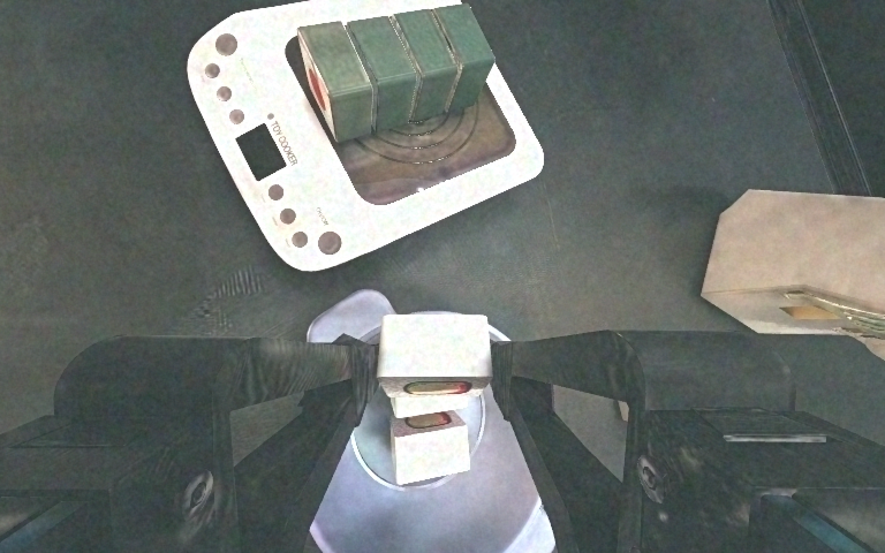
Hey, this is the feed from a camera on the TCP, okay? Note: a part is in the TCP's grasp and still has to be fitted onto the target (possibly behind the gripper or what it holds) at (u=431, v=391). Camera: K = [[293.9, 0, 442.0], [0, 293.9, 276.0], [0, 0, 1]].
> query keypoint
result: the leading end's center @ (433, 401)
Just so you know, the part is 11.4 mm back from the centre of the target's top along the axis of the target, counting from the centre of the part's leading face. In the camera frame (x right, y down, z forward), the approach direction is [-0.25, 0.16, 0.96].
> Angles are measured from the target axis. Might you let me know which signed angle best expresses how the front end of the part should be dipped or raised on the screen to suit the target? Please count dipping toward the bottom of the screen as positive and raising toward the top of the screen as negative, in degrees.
-22°
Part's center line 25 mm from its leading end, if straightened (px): (448, 417)
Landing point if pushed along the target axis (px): (428, 396)
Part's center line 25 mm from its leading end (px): (435, 391)

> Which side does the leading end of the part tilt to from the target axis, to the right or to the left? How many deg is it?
Right, 11°

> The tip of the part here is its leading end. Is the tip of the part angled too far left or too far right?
Too far right
